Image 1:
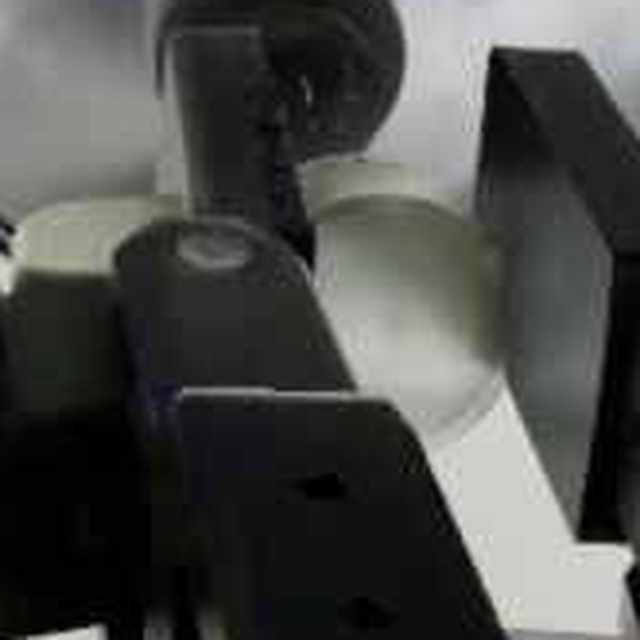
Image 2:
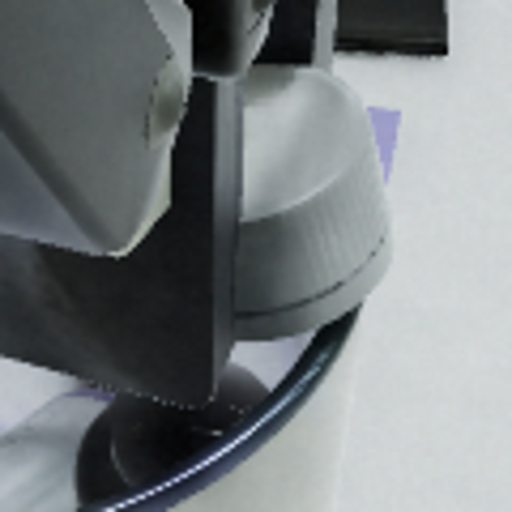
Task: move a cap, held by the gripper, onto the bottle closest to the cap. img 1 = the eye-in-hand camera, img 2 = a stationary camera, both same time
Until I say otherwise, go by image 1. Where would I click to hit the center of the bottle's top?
(294, 105)

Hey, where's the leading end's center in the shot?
(353, 283)

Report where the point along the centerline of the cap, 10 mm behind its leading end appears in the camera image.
(374, 317)

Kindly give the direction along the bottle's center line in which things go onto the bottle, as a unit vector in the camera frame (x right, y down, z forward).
[0.01, -0.34, 0.94]

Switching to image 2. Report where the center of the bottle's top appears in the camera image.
(193, 414)

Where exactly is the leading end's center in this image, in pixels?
(269, 255)

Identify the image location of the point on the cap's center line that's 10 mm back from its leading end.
(245, 169)

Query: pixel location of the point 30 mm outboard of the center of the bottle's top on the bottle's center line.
(203, 192)

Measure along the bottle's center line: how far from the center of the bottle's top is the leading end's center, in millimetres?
22 mm

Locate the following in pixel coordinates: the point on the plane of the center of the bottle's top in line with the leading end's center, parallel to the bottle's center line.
(255, 415)

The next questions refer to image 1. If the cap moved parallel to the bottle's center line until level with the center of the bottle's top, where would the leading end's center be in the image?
(312, 160)

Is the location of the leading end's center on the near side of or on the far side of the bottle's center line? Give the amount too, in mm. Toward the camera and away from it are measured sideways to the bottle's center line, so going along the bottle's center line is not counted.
Far side, 6 mm

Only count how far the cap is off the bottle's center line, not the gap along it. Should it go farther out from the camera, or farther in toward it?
Farther in toward the camera, 6 mm.

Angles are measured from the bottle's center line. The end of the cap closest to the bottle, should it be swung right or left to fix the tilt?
It should be swung right.

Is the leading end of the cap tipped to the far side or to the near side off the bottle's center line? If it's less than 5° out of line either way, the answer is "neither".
Far side

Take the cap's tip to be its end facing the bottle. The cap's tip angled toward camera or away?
away
